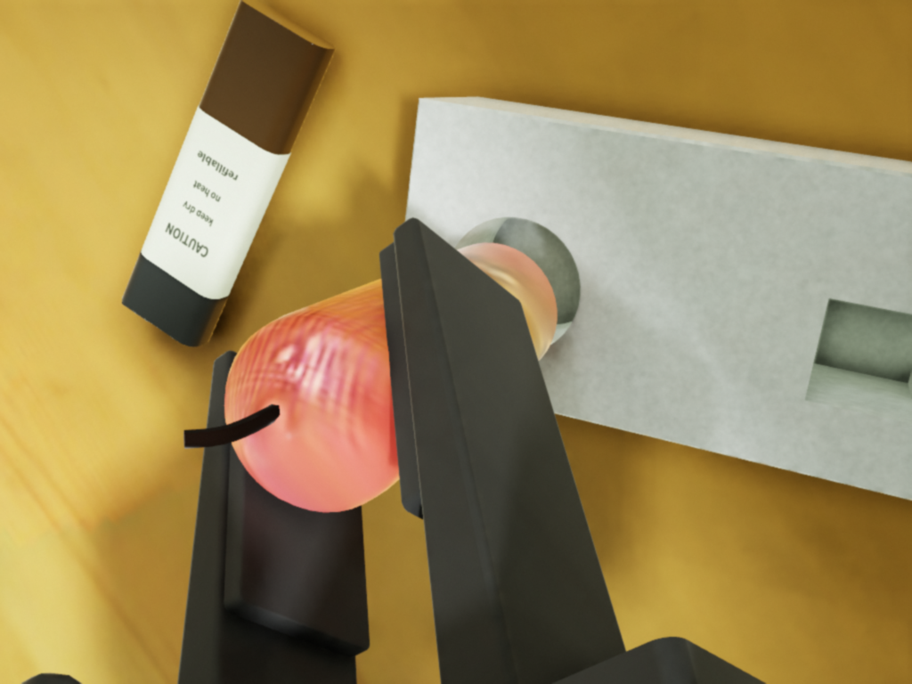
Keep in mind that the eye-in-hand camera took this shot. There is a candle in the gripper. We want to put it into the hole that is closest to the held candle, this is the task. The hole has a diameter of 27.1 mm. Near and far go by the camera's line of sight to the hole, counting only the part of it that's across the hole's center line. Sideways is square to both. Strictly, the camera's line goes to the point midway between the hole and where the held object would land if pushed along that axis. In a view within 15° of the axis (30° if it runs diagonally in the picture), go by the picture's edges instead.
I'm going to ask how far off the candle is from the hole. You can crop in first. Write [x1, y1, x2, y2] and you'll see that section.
[150, 40, 610, 500]
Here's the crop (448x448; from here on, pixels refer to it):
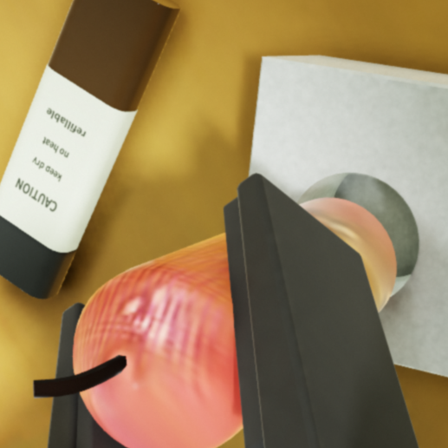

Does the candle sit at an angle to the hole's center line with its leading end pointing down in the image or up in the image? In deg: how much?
1 deg down

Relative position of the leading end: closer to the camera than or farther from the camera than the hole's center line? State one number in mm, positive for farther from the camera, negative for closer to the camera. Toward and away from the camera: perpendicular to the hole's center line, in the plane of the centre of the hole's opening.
3.6
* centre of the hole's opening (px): (352, 240)
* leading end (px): (332, 263)
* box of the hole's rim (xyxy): [288, 172, 419, 305]
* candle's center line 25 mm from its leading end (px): (285, 290)
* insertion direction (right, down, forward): [0.35, -0.23, 0.91]
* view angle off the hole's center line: 20 deg
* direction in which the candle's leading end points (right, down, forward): [0.36, -0.21, 0.91]
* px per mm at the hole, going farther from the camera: 4.8

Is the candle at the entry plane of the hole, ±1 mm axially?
no
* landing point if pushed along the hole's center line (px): (342, 257)
